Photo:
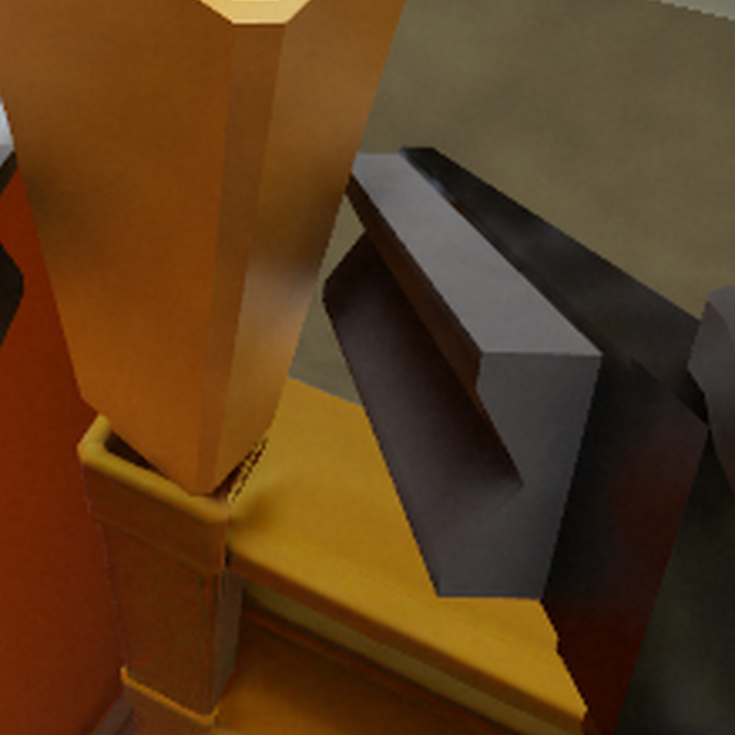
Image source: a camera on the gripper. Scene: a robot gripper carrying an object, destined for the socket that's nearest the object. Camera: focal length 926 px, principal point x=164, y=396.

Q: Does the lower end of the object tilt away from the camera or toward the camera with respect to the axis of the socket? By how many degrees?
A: away, 14.2°
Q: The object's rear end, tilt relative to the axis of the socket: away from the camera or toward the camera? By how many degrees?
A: toward, 14.2°
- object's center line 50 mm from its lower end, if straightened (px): x=172, y=277
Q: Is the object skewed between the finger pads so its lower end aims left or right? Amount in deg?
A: right, 0.7°
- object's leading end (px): x=175, y=435
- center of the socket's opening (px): x=172, y=443
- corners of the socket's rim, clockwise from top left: x=137, y=390, x=246, y=438, x=211, y=501, x=98, y=448
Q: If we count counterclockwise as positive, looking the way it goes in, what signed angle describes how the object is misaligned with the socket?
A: -13.2°
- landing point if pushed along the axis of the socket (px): x=175, y=445
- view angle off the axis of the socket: 31.5°
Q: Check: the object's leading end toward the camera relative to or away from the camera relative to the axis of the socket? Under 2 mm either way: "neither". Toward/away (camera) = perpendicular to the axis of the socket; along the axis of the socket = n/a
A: neither
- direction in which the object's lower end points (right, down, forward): [0.01, 0.35, 0.94]
